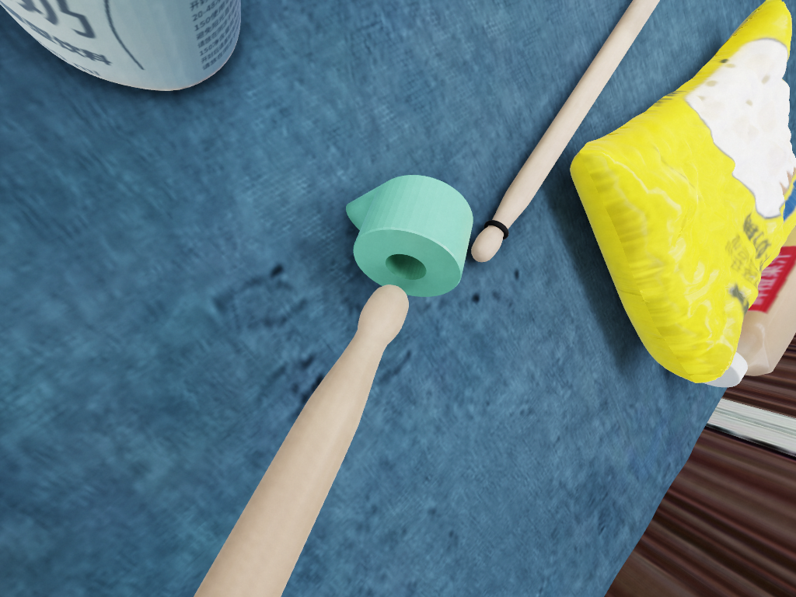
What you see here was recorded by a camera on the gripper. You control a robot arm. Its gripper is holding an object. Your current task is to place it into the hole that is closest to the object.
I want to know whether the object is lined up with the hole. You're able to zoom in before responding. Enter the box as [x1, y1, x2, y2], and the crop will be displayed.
[260, 230, 530, 500]
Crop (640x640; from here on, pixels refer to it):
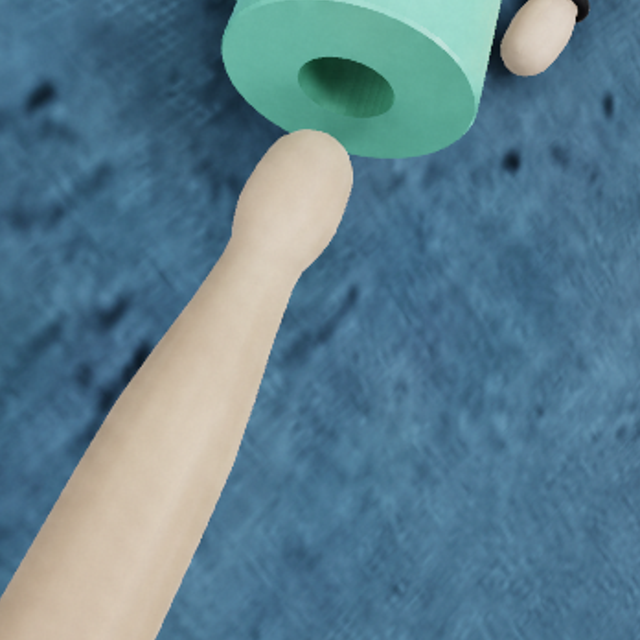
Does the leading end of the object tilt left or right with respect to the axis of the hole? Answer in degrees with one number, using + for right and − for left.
8
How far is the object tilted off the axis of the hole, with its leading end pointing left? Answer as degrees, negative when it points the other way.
-8
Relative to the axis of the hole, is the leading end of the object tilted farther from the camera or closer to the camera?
farther
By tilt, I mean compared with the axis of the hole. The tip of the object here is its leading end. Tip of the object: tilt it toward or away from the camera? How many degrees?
Toward, 8°
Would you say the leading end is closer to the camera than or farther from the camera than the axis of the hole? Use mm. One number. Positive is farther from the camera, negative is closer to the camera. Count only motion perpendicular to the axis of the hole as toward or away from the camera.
1.6
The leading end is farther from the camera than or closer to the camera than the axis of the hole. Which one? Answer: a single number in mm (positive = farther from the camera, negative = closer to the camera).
1.6
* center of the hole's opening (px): (345,88)
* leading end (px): (324,142)
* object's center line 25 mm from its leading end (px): (246,292)
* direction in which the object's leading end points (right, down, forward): [0.37, -0.73, 0.58]
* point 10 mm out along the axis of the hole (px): (326,148)
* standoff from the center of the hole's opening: 8.5 mm
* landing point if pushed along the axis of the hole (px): (339,93)
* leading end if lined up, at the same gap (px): (329,138)
